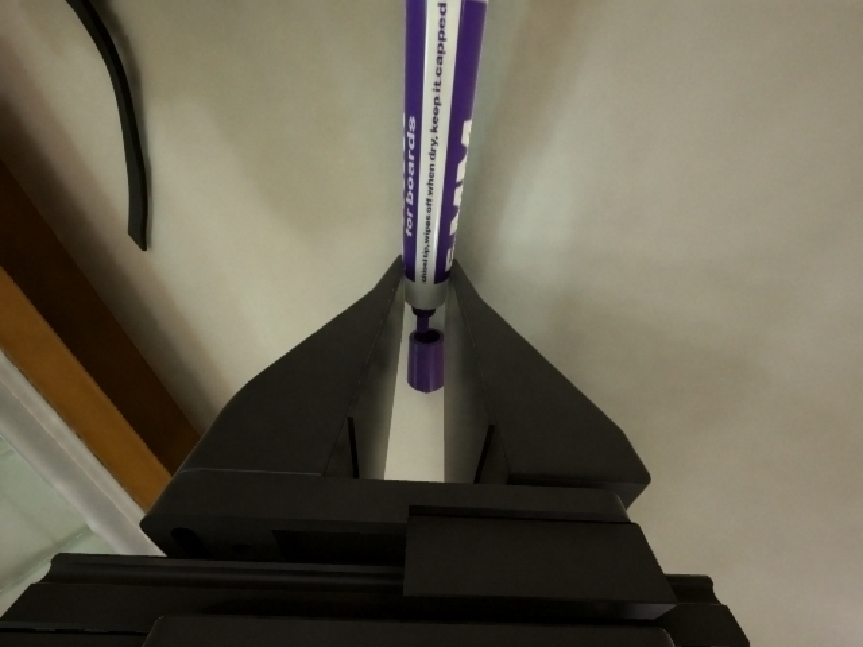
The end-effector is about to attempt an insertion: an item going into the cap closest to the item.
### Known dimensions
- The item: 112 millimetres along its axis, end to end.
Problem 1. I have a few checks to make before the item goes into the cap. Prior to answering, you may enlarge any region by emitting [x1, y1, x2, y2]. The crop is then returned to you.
[360, 240, 500, 380]
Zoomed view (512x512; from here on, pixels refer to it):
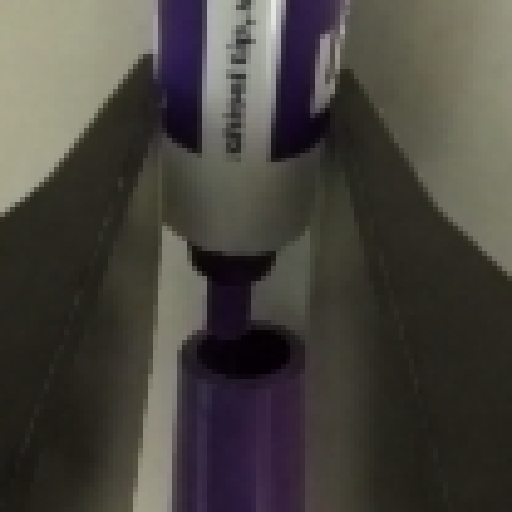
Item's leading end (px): [226, 336]
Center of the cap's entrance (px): [244, 351]
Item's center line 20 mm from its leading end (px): [236, 196]
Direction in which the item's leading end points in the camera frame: [-0.07, 0.72, 0.69]
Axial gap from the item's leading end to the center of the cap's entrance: 3.4 mm
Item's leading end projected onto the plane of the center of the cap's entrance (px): [226, 361]
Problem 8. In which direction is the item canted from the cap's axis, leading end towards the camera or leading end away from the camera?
Away
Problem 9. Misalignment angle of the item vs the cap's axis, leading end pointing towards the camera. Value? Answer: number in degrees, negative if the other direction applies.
-14
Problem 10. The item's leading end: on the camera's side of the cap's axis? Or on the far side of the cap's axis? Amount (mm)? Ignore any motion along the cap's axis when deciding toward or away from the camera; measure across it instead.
2.1 mm to the camera's side
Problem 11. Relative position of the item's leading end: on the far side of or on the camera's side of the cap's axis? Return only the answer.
Camera's side
